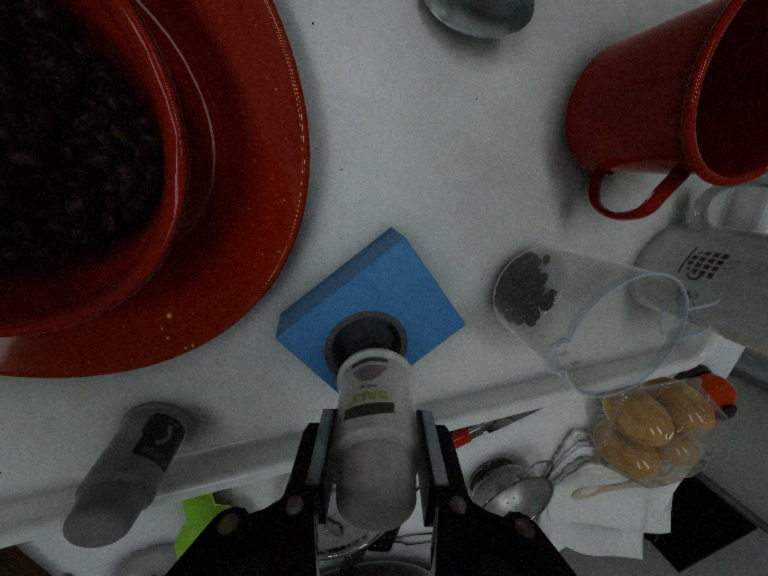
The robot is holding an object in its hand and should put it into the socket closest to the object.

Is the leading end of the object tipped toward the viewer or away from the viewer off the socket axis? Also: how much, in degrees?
Away, 3°

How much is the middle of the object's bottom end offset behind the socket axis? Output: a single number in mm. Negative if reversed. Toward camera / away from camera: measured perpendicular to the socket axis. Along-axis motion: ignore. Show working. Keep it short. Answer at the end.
Leading end at [376, 380], socket at [367, 348]
Gap along the axis ≈ 26.6 mm
Pushed straight in, it lands at [367, 354]
Its miss has a component of 5.3 px away from the viewer
Scale that way ≈ 1.27 px/mm
Offset = 5.3 / 1.27 = 4.2 mm
Answer: 4.2

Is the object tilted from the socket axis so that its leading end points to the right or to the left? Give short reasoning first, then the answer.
Leading end at [376, 380]
50 mm back along its center line: [376, 458]
If it were straight, that would be at [400, 456]
The difference has a component of 23.1 px to the left
At about 2.41 px/mm, that's 23.1 / 2.41 = 9.6 mm
Its back end leans asin(9.6 / 50) = 11° that way, so its leading end points to the right
Answer: Right

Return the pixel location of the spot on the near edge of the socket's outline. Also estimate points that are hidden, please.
[357, 319]

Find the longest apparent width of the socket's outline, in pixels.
71 px

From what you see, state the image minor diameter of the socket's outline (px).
59 px

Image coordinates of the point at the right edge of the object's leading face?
[413, 371]

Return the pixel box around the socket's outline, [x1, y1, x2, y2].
[331, 317, 401, 378]

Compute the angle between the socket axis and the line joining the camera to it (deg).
35°

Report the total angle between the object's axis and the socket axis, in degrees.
12°
